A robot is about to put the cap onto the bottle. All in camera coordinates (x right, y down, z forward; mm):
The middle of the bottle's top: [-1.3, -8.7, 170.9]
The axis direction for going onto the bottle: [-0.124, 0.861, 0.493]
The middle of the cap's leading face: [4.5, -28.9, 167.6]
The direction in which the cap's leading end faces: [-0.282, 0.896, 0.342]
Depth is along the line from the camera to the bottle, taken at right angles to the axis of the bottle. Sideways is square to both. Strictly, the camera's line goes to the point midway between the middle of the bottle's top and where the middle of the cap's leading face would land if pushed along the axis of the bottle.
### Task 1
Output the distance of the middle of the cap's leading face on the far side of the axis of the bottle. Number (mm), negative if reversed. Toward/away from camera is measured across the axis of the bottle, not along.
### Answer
7

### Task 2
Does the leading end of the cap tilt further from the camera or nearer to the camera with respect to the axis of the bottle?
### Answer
nearer

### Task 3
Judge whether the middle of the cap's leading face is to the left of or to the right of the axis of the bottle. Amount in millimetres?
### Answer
right, 3 mm

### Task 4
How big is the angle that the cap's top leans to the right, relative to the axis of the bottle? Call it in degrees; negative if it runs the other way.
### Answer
9
